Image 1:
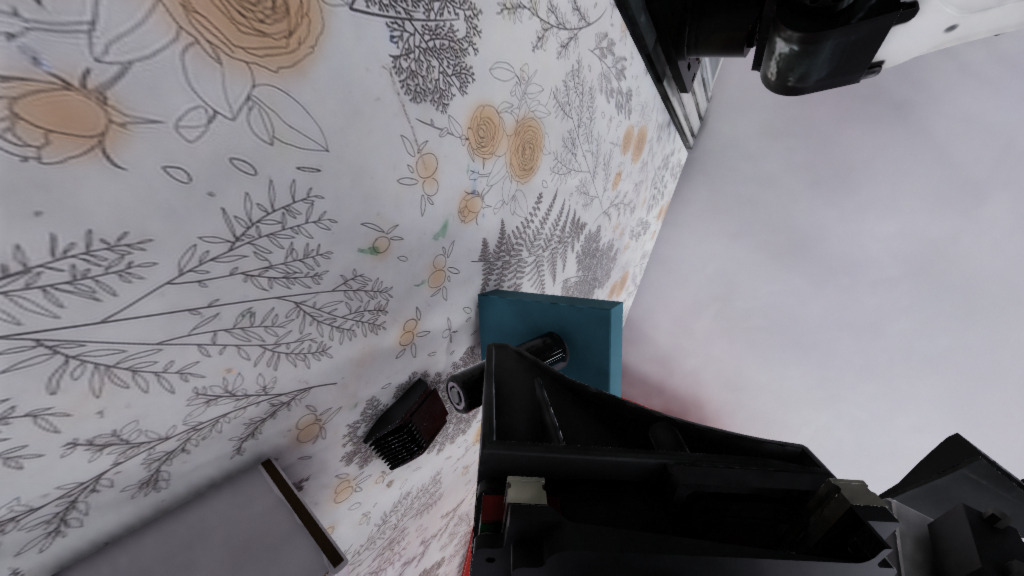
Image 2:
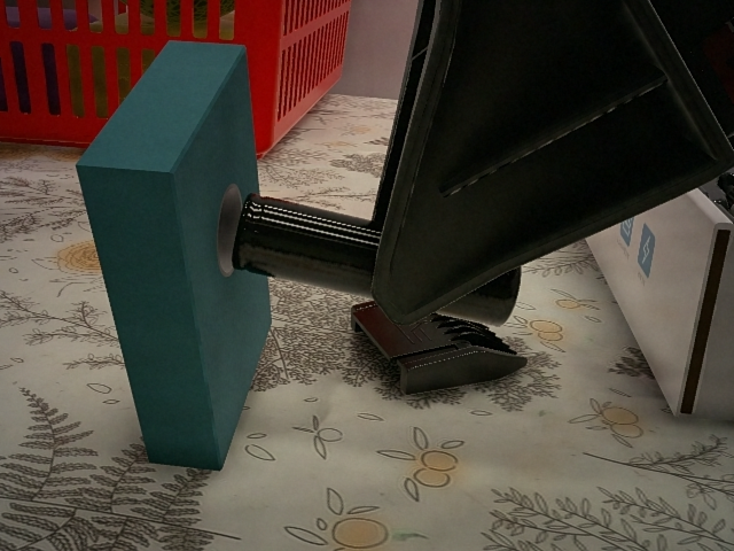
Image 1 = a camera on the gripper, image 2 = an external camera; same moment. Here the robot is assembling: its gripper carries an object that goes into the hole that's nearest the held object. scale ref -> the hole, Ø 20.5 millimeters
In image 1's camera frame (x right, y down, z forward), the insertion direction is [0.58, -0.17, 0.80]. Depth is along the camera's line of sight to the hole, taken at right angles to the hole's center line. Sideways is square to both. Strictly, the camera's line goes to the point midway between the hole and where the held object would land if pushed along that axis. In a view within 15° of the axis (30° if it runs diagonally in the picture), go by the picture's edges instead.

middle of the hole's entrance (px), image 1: (551, 351)
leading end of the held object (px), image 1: (555, 346)
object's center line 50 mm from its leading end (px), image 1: (485, 380)
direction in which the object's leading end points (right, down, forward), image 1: [0.75, -0.22, 0.63]
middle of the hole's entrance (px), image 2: (230, 230)
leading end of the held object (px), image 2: (238, 229)
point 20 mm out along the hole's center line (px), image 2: (311, 237)
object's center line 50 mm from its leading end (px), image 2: (443, 276)
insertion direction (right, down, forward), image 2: [-0.99, -0.09, 0.11]
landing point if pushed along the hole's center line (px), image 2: (222, 228)
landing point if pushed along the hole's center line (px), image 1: (558, 344)
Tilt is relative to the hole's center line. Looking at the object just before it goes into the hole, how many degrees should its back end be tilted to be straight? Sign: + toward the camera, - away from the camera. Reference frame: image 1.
+13.4°
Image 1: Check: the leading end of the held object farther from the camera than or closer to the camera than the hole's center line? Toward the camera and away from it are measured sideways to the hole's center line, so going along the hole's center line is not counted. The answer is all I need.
closer
